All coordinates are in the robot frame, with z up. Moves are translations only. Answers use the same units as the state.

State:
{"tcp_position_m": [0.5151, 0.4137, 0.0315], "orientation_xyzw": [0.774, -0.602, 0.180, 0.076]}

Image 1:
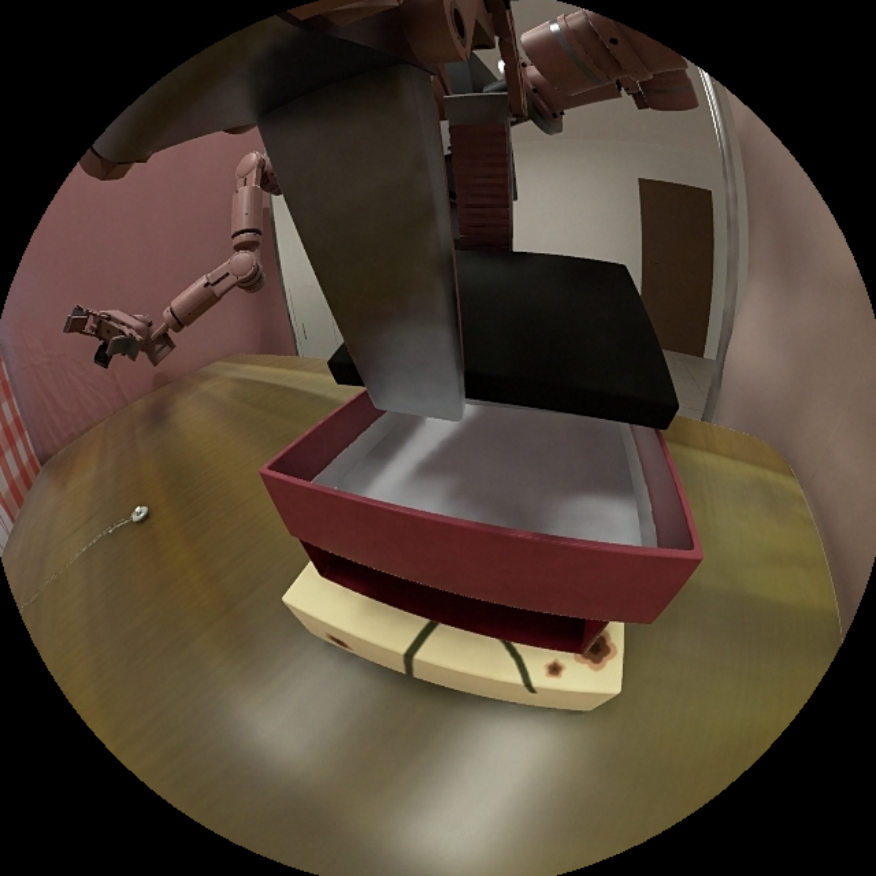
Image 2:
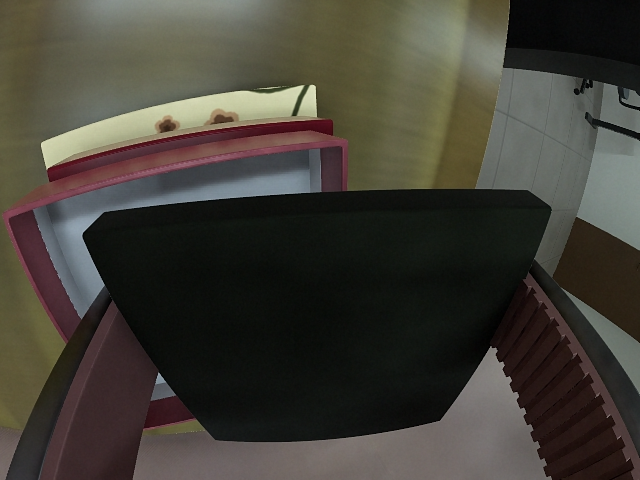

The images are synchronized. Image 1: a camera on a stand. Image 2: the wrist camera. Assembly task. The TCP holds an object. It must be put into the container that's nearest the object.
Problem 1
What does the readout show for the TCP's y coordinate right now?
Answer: 0.4137
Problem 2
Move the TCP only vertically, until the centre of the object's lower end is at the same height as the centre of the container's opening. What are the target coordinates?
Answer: [0.5151, 0.4137, 0.0125]
